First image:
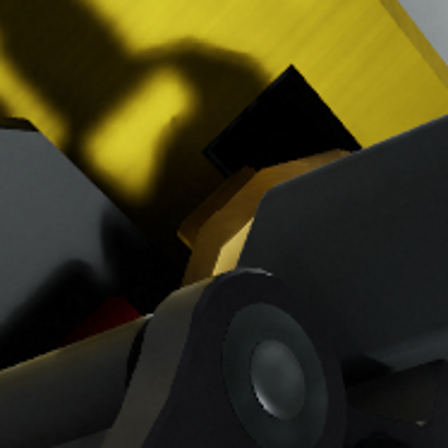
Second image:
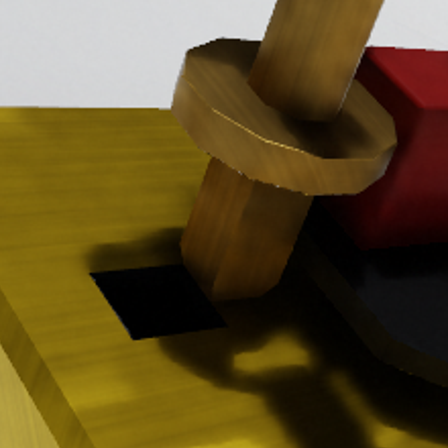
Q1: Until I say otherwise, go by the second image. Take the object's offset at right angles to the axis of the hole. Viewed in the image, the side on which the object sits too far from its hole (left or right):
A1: Right

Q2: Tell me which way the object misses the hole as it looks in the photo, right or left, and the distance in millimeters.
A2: Right, 6 millimeters

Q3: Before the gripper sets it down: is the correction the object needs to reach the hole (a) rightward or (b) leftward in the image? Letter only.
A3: b

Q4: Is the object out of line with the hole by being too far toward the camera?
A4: No

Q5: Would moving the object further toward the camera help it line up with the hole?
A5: Yes
